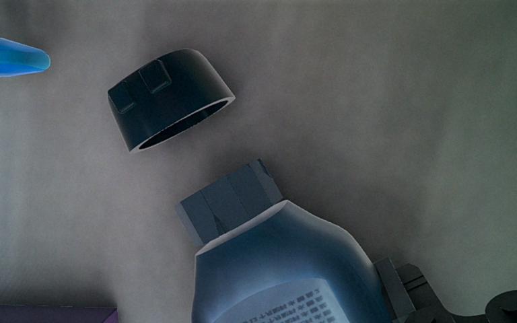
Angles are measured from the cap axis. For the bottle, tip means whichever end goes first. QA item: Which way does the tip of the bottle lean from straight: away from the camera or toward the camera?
The tip leans 7° away from the camera.

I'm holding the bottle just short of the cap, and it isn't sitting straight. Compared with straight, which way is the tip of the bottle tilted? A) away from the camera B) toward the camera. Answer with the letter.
A

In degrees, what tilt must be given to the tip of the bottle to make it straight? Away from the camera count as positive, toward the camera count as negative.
-7°
